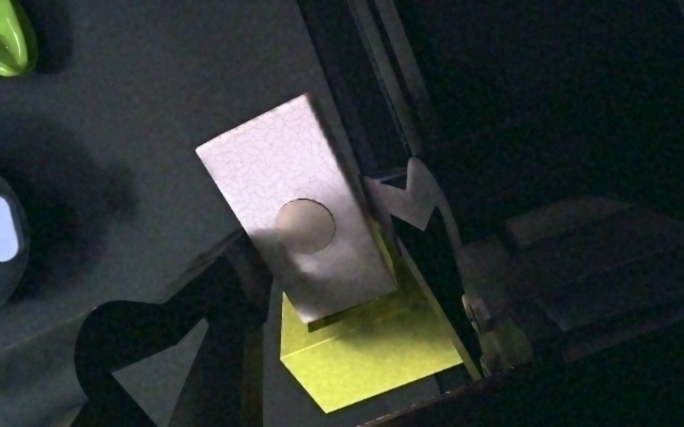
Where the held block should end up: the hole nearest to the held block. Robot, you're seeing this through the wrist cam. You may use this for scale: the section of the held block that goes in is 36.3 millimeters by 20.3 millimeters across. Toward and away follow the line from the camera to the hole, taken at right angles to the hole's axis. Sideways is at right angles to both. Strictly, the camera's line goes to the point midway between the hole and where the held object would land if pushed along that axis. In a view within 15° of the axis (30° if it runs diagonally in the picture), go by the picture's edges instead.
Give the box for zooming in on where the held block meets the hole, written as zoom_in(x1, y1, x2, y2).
zoom_in(160, 27, 560, 427)
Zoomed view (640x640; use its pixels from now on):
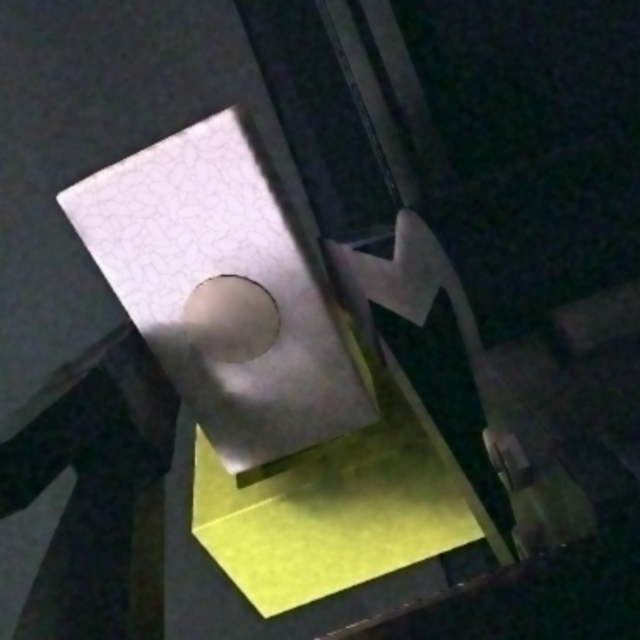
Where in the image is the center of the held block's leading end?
(304, 423)
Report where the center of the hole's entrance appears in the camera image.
(305, 427)
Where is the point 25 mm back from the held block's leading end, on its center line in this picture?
(257, 336)
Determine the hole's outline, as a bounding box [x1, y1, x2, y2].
[234, 371, 390, 490]
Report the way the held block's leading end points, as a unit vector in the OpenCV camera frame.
[0.42, 0.84, 0.35]
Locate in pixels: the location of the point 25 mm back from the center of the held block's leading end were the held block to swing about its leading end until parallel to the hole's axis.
(258, 345)
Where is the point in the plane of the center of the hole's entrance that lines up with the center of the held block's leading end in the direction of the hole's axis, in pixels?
(309, 432)
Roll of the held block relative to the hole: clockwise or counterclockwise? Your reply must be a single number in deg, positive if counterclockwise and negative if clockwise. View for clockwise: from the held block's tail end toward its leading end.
-4
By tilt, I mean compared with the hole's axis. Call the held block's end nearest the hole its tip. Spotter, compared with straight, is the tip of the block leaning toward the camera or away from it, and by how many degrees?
Toward the camera, 9°
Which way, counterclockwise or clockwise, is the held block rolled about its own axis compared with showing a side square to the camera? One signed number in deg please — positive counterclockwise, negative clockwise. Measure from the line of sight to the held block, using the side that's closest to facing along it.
-16
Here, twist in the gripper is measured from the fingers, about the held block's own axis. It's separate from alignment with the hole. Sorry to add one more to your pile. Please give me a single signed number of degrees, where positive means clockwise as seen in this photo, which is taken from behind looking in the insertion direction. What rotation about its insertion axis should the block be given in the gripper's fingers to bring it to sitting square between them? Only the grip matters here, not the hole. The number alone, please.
-6
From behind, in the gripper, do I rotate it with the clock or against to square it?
against
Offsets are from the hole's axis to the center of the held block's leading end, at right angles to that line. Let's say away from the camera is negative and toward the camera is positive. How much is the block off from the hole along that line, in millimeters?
+2 mm
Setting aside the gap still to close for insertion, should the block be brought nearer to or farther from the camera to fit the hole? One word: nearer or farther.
farther
